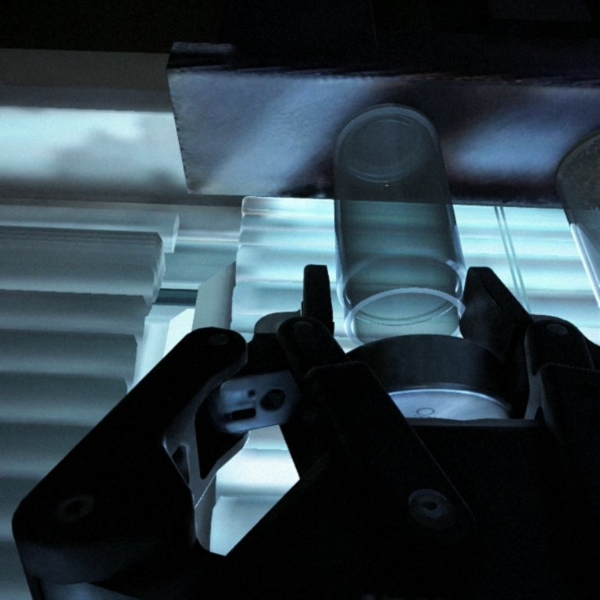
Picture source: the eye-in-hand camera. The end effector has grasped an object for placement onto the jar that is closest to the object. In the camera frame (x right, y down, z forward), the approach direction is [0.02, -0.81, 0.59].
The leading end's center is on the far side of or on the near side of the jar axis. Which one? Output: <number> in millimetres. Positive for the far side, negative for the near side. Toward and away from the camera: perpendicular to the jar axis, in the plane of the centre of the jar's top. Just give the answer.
-19
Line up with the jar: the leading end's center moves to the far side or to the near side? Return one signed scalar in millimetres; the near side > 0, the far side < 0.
-19
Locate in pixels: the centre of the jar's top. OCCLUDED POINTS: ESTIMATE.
x=405, y=324
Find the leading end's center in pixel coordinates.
x=411, y=378
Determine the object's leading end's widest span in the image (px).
178 px
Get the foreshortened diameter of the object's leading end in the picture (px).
80 px
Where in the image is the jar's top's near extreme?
x=401, y=288
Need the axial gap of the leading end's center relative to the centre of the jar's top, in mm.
29 mm
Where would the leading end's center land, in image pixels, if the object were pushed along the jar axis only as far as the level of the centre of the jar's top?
x=401, y=288
